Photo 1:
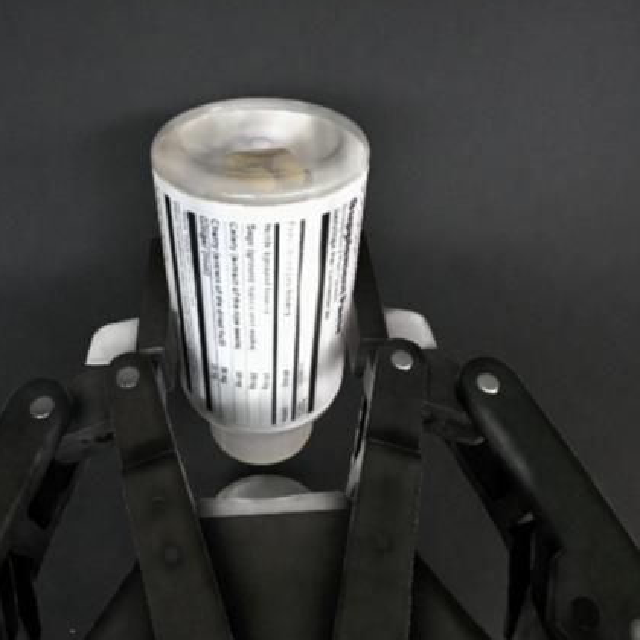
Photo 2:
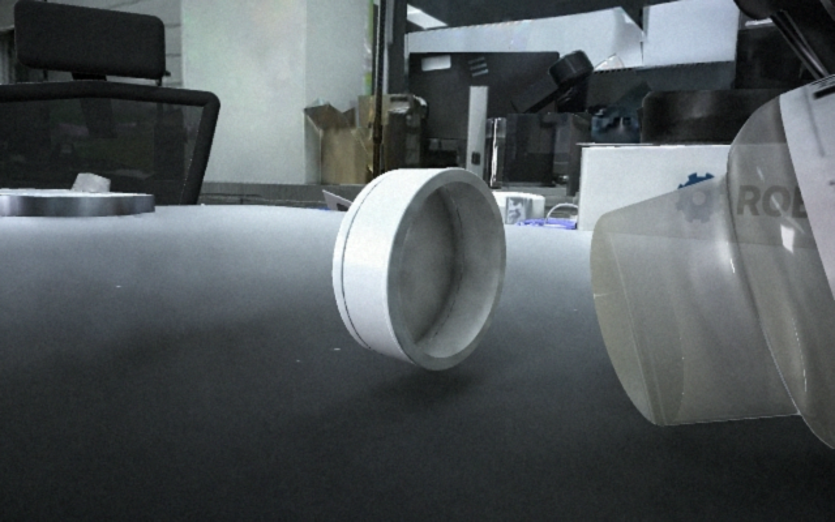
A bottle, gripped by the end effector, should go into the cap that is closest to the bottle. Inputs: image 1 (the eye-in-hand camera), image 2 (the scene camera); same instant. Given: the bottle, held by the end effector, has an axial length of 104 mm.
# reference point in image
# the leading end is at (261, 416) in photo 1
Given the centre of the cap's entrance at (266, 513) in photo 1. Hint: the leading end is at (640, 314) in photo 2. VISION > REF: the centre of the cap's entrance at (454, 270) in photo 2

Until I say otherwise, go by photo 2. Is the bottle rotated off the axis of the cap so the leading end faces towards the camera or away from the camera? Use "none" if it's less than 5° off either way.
none
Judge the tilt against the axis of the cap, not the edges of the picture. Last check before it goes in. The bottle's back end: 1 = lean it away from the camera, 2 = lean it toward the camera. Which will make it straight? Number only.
1
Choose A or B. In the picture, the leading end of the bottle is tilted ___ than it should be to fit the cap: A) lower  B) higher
A
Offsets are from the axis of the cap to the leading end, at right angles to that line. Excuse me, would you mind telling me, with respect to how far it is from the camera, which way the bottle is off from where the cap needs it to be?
Too far from the camera
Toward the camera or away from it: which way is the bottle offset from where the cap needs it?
Away
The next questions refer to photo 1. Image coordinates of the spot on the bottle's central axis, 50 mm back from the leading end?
(261, 308)
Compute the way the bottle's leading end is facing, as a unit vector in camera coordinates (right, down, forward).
[0.00, 0.82, 0.57]
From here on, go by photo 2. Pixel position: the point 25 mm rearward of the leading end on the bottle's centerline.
(821, 276)
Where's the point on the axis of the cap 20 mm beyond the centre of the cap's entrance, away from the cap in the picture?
(547, 283)
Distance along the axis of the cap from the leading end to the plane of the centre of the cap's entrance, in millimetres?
35.9 mm
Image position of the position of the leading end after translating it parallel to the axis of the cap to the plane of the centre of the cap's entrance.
(458, 285)
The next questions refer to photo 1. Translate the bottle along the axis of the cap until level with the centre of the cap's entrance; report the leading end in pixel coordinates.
(261, 506)
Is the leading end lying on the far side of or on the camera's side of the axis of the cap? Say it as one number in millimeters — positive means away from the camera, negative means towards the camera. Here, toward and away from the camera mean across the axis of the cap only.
3.2
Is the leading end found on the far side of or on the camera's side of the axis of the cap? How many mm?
Far side, 3.2 mm
